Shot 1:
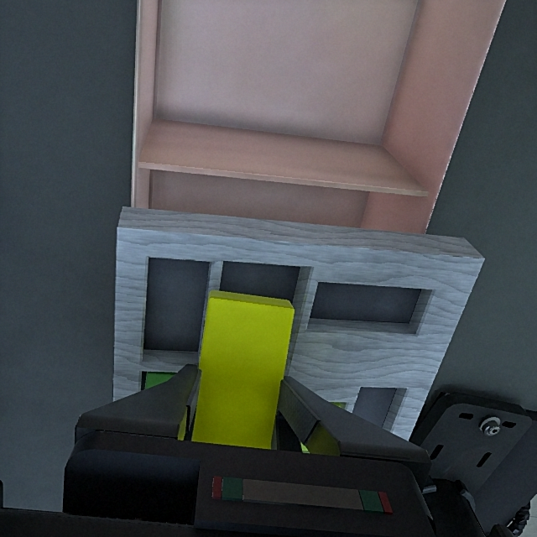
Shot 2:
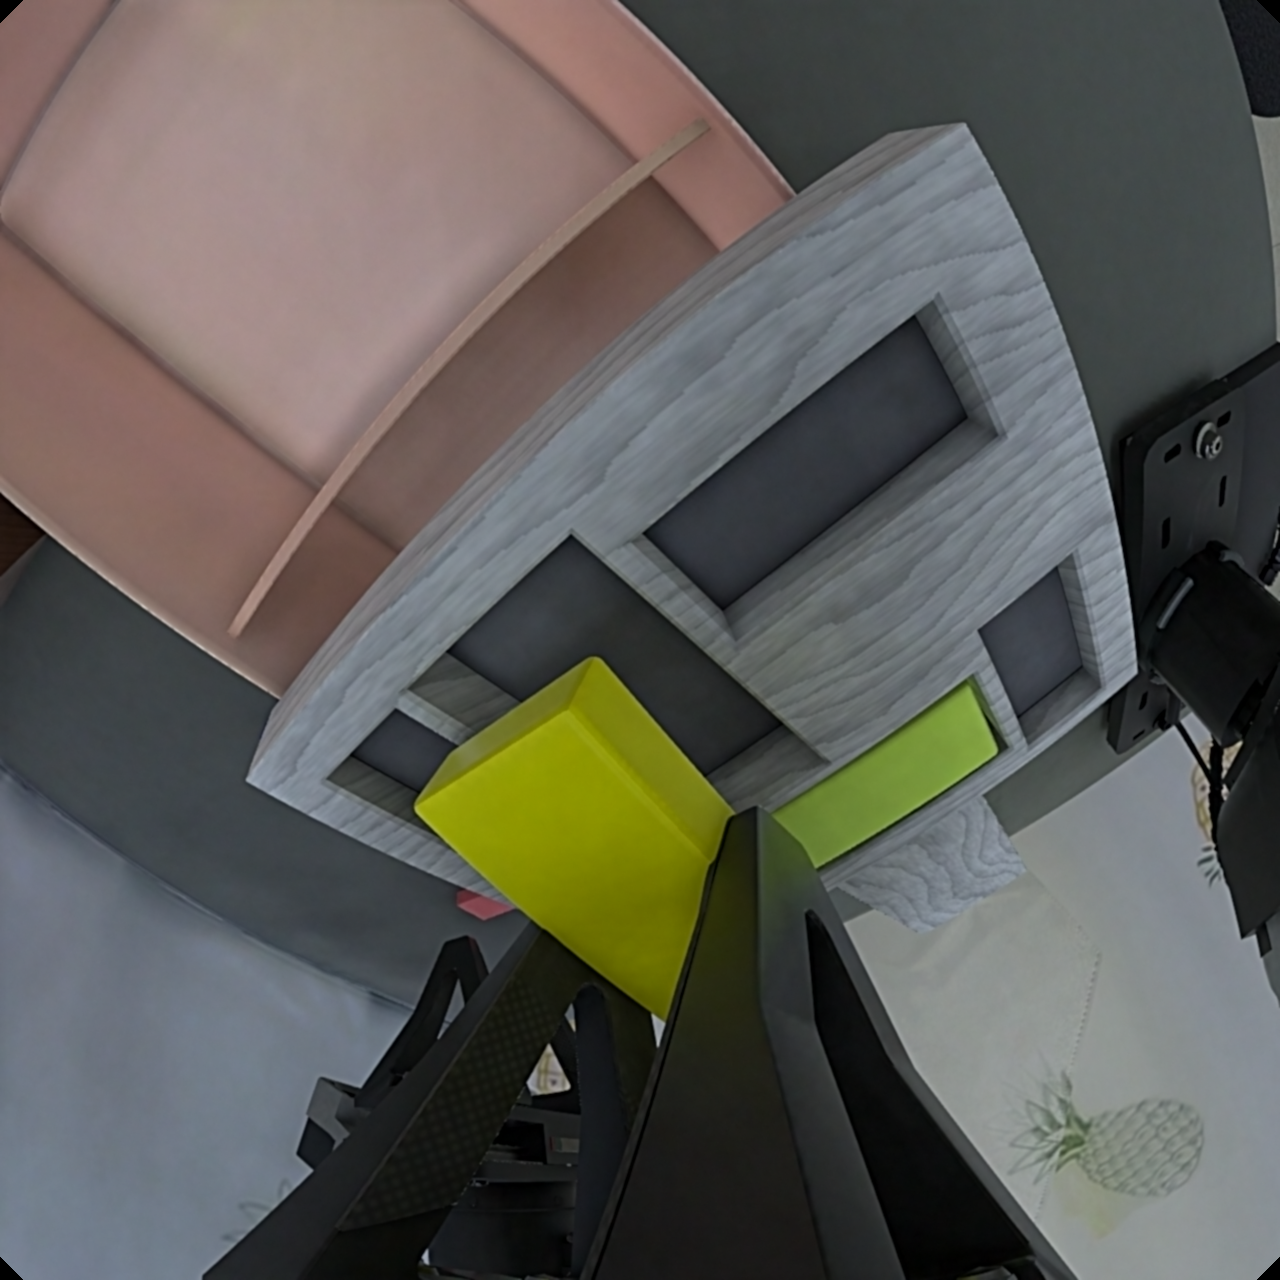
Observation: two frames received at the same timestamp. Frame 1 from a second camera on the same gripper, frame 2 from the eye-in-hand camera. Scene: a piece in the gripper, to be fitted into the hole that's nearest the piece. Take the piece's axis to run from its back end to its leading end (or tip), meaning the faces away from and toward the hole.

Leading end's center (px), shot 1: x=238, y=373
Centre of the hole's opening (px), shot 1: x=255, y=334
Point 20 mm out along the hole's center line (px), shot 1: x=261, y=370
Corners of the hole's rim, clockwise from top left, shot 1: x=222, y=260, x=313, y=267, x=282, y=396, x=203, y=394
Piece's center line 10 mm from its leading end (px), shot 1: x=239, y=383
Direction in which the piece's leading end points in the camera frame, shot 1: [-0.09, -0.15, 0.98]
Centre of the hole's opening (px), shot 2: x=643, y=737
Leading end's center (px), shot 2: x=655, y=852
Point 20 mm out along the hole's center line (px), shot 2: x=667, y=851
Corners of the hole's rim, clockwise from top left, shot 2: x=401, y=693, x=571, y=531, x=830, y=763, x=685, y=854
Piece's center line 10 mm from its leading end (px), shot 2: x=643, y=904
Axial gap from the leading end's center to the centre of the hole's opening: 13.7 mm
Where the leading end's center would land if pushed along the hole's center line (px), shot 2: x=641, y=779
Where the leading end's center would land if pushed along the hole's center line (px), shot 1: x=235, y=348
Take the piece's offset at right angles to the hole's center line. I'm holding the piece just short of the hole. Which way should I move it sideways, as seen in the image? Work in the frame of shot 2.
Right.
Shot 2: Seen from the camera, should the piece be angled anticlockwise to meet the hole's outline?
Yes
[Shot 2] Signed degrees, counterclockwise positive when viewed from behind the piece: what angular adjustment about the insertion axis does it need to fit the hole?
+1.9
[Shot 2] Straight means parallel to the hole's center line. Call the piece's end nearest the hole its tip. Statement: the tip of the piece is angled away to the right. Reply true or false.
true
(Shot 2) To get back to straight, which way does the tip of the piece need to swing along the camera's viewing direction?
Toward the camera
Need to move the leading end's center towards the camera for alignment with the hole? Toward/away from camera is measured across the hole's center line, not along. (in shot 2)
Yes
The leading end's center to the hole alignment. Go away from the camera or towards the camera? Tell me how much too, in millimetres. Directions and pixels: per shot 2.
Towards, 9.7 mm
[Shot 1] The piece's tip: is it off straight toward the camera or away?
Away, by 22.1°.
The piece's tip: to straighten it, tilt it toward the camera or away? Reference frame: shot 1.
Toward, by 22.1°.
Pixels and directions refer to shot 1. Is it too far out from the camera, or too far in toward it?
Too far out from the camera, 5.2 mm.
